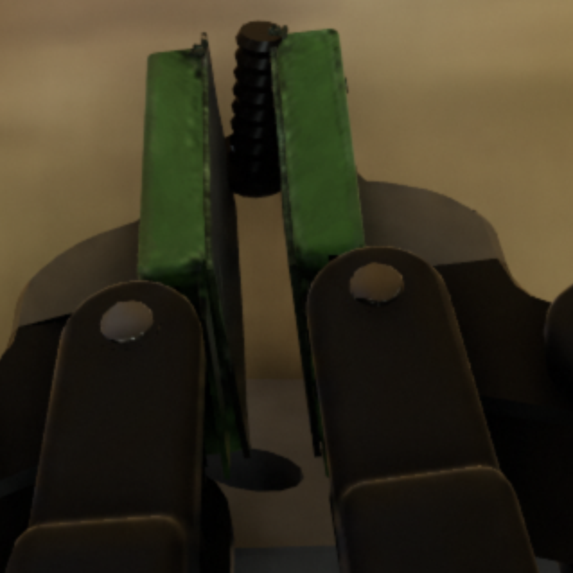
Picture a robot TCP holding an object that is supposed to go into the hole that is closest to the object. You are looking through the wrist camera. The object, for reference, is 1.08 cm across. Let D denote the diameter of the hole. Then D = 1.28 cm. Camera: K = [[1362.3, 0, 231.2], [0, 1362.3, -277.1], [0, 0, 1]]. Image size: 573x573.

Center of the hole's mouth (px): [250, 468]
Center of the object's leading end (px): [252, 184]
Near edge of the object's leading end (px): [250, 207]
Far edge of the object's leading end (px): [254, 161]
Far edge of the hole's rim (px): [251, 447]
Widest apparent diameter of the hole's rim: 107 px
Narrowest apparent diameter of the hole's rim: 42 px
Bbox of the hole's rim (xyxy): [197, 447, 303, 491]
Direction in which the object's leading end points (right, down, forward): [-0.05, 0.97, 0.24]
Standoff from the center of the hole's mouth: 34 mm
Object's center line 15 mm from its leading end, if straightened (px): [266, 52]
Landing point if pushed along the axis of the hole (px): [219, 491]
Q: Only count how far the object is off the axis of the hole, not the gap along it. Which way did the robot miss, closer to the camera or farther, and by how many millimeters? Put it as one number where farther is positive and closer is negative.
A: -8 mm
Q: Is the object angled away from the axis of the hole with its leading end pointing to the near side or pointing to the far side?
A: Far side
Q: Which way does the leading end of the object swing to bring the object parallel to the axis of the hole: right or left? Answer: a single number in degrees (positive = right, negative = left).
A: -2
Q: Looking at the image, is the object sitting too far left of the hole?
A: Yes
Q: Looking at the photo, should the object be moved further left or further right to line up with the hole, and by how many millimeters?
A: Further right, 3 mm
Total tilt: 23°
